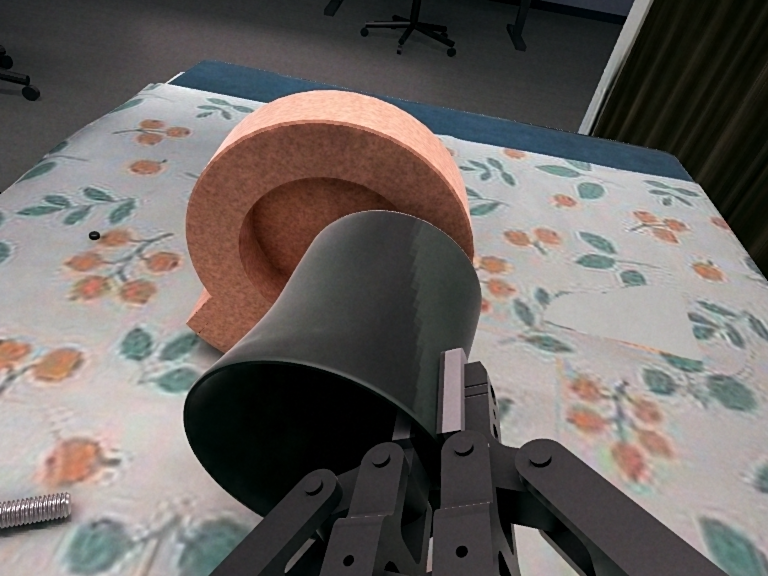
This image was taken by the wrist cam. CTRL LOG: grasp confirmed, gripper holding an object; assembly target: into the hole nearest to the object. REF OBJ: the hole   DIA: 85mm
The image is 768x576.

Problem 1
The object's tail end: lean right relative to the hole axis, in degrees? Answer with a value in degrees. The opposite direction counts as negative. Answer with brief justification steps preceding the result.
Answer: Leading end at [390, 290]
50 mm back along its center line: [358, 365]
If it were straight, that would be at [384, 373]
The difference has a component of 27.4 px left
At about 2.63 px/mm, that's 27.4 / 2.63 = 10.4 mm
Its tail end leans asin(10.4 / 50) = 12° that way, so its leading end points right
Final answer: -12
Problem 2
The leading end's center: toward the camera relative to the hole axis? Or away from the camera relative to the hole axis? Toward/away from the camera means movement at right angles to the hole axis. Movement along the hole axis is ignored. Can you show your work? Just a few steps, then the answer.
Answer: Leading end at [390, 290], hole at [329, 259]
Gap along the axis ≈ 13.9 mm
Pushed straight in, it lands at [392, 271]
Its miss has a component of 2.9 px away from the camera
Scale that way ≈ 1.69 px/mm
Offset = 2.9 / 1.69 = 1.7 mm
Final answer: away
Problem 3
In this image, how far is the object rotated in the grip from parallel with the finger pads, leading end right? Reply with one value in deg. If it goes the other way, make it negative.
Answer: 8
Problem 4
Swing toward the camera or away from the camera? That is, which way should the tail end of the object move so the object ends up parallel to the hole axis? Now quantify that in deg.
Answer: 1° away
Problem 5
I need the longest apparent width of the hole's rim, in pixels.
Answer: 184
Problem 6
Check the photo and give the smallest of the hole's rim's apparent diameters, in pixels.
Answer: 146
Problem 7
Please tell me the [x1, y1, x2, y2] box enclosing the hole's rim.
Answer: [238, 177, 419, 325]
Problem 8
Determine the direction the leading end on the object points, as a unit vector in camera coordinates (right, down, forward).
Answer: [0.26, -0.57, 0.78]
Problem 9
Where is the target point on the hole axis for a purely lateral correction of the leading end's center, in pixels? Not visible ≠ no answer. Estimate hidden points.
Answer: [325, 277]
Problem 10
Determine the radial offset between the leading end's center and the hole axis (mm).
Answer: 30.1
